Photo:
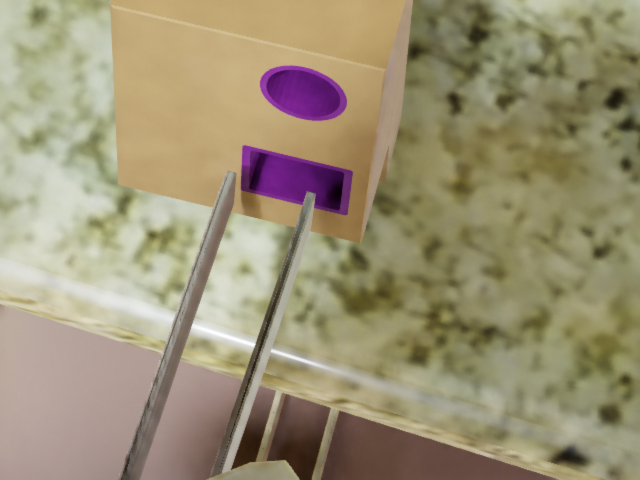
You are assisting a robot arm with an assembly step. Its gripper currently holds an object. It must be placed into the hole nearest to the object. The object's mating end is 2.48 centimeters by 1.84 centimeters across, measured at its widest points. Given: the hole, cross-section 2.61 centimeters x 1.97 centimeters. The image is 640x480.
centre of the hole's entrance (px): x=295, y=180
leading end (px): x=269, y=197
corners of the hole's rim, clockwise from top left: x=250, y=150, x=344, y=172, x=339, y=210, x=248, y=188
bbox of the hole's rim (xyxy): [248, 150, 344, 210]
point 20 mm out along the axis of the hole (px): x=277, y=241
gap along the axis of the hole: 10 mm
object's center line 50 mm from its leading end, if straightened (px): x=221, y=356
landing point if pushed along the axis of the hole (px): x=279, y=167
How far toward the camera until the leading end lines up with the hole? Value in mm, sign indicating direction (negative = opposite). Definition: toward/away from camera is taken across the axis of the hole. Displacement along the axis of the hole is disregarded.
-4
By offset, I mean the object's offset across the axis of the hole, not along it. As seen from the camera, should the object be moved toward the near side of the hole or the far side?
far
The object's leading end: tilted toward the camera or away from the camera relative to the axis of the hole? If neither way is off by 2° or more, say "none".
away
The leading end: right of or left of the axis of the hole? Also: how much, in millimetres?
left, 5 mm
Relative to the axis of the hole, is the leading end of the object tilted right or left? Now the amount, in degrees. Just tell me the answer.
right, 1.4°
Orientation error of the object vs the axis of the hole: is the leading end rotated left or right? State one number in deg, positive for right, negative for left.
1.4
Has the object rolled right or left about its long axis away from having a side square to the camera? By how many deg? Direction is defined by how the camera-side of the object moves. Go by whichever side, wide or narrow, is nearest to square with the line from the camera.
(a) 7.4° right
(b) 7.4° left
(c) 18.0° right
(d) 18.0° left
b
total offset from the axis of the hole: 7 mm
